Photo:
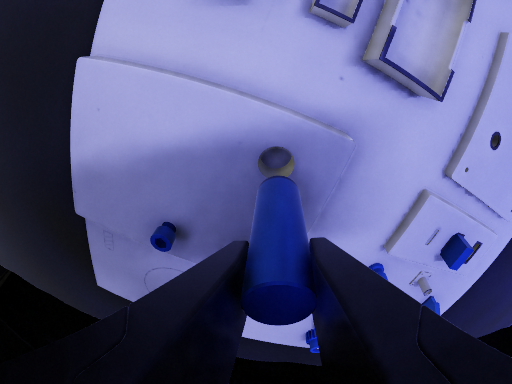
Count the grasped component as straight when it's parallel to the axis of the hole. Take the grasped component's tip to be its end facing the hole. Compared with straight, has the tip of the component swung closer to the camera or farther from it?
farther
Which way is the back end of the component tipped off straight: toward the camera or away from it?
The back end is tipped toward the camera.
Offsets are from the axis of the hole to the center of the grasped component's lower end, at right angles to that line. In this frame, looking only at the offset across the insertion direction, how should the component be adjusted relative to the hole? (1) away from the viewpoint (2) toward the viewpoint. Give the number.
2
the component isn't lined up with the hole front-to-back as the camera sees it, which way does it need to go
forward, toward the camera
